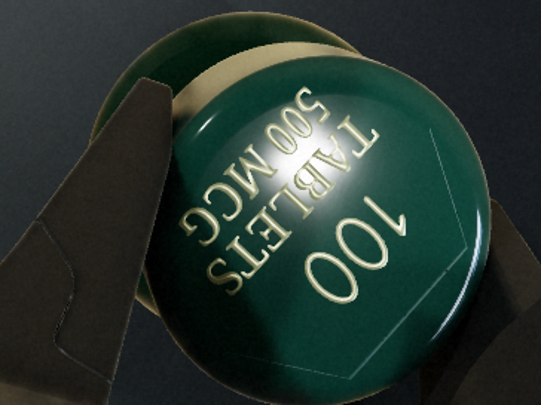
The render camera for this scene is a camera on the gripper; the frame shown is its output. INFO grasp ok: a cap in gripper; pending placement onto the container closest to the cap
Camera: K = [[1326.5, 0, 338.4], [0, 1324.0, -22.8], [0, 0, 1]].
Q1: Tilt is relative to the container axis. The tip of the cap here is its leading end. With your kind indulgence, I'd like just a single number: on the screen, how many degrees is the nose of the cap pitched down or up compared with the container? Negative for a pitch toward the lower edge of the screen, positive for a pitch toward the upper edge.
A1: +17°
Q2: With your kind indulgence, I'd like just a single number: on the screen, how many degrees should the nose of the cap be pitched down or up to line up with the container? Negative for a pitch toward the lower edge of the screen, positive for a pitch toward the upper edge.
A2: -17°
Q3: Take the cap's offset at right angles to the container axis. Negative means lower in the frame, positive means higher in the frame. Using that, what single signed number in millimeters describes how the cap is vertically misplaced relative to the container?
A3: -7 mm
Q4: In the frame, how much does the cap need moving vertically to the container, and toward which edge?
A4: 7 mm, toward the top edge
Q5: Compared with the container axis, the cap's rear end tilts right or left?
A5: right
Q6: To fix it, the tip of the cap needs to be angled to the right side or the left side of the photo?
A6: It needs to be angled to the right side.
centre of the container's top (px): (228, 153)
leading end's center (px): (291, 200)
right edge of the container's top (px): (344, 152)
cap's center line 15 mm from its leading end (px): (321, 230)
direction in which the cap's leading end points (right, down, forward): [-0.26, -0.07, 0.96]
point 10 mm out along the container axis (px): (218, 144)
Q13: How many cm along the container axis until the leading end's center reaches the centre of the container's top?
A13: Can't tell exactly from nearly end-on: probably 0.4 to 2.3 cm. A look from the side would help.
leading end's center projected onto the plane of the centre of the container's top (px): (298, 208)
